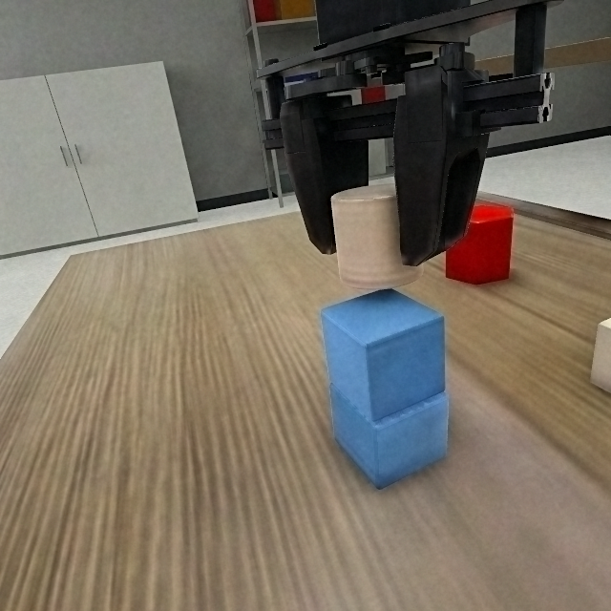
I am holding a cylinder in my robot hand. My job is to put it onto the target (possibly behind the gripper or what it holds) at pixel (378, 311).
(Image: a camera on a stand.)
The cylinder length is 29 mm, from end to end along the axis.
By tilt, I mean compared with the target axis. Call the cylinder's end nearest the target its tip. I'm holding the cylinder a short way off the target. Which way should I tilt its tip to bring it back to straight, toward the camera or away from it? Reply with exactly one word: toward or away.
away
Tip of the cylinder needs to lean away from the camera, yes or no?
Yes
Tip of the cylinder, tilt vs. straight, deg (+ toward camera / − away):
3°
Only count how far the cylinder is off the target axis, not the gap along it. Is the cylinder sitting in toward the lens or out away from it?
out
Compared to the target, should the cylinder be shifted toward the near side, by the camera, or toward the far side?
Toward the near side, 19.6 mm.
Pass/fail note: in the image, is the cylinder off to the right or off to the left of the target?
Off to the right
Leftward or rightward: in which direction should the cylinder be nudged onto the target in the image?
Leftward
